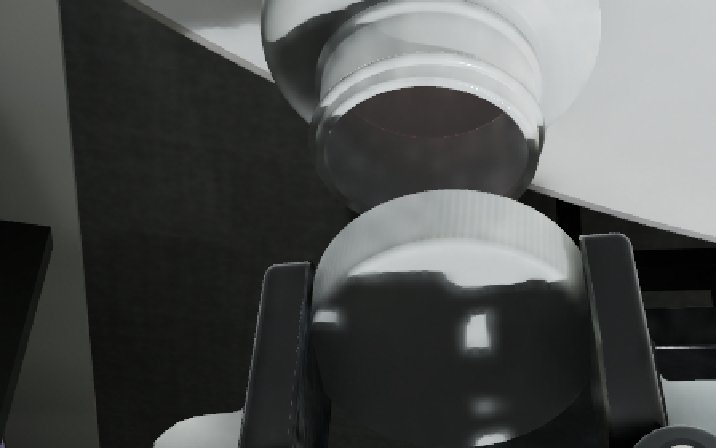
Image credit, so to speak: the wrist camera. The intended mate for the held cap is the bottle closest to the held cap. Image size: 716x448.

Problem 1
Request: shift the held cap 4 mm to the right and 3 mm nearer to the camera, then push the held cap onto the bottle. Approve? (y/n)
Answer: No. That move goes the wrong way. Swing the held cap's back end 12 degrees further from the camera, pivoting on its leading end. Shift the held cap 4 mm to the left and 3 mm nearer to the camera. Then slide it straight on.
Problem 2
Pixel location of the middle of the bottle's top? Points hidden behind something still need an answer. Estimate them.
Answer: [426, 160]
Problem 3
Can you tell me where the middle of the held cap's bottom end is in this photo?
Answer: [451, 300]
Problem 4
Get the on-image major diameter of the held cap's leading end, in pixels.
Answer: 279 px
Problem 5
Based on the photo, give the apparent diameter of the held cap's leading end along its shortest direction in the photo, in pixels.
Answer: 207 px
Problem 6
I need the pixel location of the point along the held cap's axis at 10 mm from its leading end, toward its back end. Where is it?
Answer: [451, 348]
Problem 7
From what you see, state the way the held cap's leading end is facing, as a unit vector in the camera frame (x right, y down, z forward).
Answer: [0.04, -0.64, 0.76]
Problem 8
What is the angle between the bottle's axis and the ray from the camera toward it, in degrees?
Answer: 48 degrees
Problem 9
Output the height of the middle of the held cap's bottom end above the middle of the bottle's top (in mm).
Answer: 24 mm
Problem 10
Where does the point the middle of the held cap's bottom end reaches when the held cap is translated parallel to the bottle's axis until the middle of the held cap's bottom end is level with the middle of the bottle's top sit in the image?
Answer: [452, 174]
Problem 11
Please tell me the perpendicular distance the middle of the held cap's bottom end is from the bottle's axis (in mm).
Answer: 5 mm
